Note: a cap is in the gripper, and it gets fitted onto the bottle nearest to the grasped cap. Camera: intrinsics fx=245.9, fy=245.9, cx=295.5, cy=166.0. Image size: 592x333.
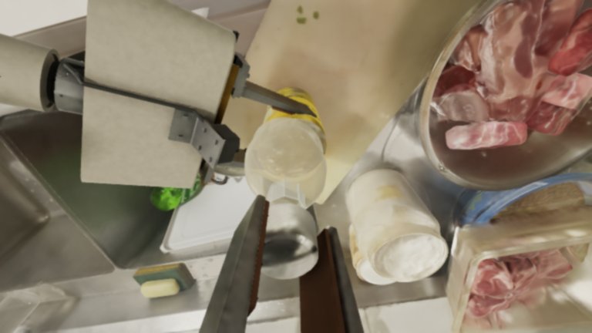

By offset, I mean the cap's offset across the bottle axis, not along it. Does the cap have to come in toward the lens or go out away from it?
out
